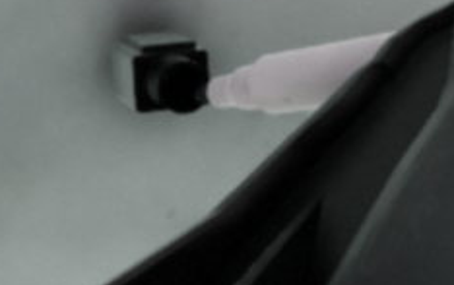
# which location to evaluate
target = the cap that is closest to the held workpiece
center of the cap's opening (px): [184, 87]
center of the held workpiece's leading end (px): [198, 95]
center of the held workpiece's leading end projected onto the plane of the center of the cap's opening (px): [185, 88]
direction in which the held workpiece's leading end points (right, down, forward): [-0.73, 0.16, 0.66]
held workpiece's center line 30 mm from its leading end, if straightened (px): [247, 122]
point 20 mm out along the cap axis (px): [212, 103]
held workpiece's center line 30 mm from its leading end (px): [323, 76]
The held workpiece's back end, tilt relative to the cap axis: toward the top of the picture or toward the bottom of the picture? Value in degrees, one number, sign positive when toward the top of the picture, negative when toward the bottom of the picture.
+11
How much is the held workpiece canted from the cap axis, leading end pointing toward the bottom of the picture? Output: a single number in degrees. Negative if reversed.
+11
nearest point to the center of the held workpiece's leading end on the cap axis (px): [197, 95]
